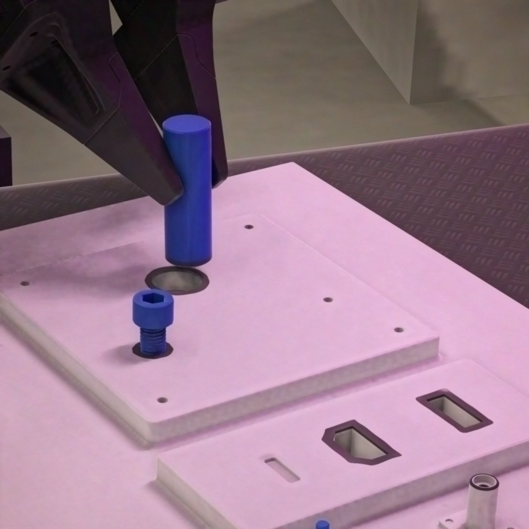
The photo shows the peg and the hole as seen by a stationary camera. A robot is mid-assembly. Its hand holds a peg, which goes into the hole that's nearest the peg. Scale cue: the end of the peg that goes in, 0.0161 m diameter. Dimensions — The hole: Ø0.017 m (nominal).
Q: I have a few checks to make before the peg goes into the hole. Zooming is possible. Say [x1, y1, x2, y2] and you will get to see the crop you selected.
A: [60, 90, 320, 350]
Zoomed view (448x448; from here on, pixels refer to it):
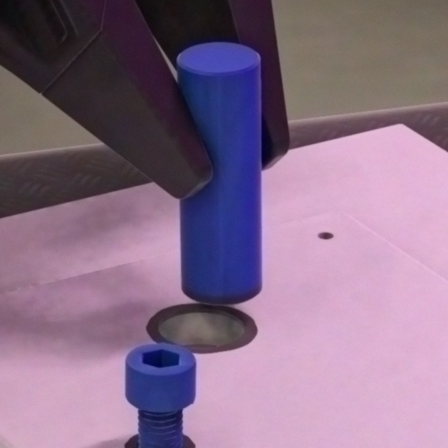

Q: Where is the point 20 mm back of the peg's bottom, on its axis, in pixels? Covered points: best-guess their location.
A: [220, 197]

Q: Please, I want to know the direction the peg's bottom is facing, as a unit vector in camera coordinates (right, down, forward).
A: [-0.01, 0.89, 0.45]

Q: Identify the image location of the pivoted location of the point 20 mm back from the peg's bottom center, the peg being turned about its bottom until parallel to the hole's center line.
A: [223, 197]

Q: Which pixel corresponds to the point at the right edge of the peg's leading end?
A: [262, 288]

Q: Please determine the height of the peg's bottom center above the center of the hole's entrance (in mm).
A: 6.2

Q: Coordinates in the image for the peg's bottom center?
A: [221, 288]

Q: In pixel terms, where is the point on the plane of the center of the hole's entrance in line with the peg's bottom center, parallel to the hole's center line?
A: [221, 316]

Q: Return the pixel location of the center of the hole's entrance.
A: [201, 327]

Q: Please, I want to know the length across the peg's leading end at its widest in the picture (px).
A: 81

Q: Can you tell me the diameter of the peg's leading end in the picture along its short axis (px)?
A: 36

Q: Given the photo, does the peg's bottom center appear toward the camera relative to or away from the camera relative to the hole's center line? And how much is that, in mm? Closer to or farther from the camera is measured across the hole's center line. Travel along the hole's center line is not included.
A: 5.2 mm away

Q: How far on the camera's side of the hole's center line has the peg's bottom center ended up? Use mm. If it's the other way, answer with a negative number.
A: -5.2
